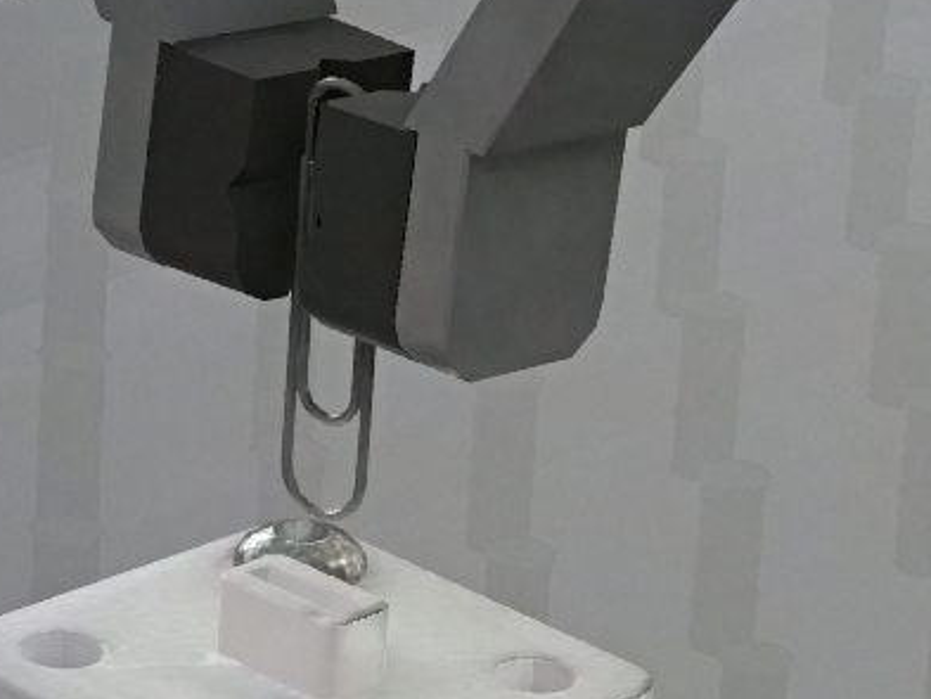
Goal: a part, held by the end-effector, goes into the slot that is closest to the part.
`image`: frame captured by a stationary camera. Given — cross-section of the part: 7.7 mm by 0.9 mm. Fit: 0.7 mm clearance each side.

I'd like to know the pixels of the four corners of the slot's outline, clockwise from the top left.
(247,571), (268,564), (361,606), (340,614)

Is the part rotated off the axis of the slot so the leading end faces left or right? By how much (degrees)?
0°

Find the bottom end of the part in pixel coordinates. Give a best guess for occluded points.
(320,520)

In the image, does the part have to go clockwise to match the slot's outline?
Yes.

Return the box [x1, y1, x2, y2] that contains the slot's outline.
[247, 564, 361, 614]

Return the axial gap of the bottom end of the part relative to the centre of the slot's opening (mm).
6 mm

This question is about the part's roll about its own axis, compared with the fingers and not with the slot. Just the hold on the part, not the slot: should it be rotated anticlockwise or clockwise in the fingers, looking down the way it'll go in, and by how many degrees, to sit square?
Clockwise, 6°

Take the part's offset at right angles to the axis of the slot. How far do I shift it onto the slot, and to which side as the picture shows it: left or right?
1 mm to the left

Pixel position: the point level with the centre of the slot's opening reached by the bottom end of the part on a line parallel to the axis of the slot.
(316,588)

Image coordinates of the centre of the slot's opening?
(304,589)

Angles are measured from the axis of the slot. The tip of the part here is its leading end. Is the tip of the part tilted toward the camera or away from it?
toward

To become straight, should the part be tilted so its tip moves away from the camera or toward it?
It should be tilted so its tip moves away from the camera.
